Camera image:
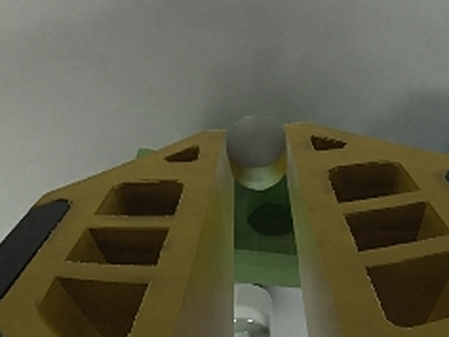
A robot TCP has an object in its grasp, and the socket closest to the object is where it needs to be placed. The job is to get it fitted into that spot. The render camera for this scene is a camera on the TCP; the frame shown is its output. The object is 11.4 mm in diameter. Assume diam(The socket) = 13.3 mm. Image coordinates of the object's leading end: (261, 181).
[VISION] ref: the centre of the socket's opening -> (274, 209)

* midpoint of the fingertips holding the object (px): (257, 147)
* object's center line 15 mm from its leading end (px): (256, 150)
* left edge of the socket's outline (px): (244, 209)
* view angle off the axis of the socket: 23 degrees
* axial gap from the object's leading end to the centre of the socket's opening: 9.1 mm
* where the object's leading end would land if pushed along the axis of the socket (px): (261, 198)
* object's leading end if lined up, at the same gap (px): (274, 193)
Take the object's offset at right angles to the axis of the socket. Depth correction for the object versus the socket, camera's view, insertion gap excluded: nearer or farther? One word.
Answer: nearer
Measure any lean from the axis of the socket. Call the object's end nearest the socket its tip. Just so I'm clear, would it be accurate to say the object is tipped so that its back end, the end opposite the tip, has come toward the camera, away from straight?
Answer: Yes
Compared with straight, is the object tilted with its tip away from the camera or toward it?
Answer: It's tilted with its tip away from the camera.
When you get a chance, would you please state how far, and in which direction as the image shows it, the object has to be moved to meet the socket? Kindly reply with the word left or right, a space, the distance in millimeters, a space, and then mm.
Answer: right 3.0 mm
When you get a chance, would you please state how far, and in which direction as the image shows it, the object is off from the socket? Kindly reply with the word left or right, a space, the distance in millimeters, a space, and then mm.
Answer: left 3.0 mm
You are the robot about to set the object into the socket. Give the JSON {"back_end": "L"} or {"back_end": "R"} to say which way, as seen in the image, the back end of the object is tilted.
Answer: {"back_end": "L"}
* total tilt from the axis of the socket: 4 degrees
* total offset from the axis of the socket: 4.2 mm
